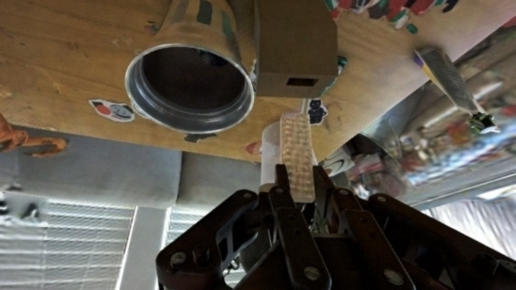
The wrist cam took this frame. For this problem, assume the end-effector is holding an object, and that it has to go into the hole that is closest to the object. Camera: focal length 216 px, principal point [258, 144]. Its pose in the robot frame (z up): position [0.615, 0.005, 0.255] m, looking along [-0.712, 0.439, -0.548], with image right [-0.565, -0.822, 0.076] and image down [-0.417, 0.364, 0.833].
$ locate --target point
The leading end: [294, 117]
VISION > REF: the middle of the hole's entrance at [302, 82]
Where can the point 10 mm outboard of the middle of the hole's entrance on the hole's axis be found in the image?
[302, 92]

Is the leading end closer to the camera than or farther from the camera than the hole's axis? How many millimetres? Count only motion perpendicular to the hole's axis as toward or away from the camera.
Can't tell exactly from this view: probably between 1 mm closer and 9 mm farther. I'd look again from closer, or from another side.

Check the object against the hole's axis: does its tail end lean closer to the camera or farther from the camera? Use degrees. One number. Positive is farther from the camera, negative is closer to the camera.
-20

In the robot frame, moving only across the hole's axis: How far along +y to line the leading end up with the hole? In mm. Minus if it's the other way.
-6

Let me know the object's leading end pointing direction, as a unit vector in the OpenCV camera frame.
[0.04, -0.89, 0.45]

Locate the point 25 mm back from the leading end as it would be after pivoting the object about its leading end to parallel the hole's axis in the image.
[294, 144]

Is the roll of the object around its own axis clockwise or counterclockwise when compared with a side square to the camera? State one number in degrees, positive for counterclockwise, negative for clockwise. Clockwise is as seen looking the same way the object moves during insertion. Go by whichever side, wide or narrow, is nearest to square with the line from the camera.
-9

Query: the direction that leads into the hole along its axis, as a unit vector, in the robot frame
[0.32, -0.33, -0.89]

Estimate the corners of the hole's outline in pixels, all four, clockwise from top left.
[289, 77], [319, 79], [313, 86], [285, 85]

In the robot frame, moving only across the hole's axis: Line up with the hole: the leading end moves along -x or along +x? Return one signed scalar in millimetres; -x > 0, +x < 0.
+3

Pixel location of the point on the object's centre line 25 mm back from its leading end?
[295, 141]

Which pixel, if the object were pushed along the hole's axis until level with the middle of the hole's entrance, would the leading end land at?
[294, 82]

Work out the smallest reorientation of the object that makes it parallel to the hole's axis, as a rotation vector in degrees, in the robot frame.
[-10, -17, 2]

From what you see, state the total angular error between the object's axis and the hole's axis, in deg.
20
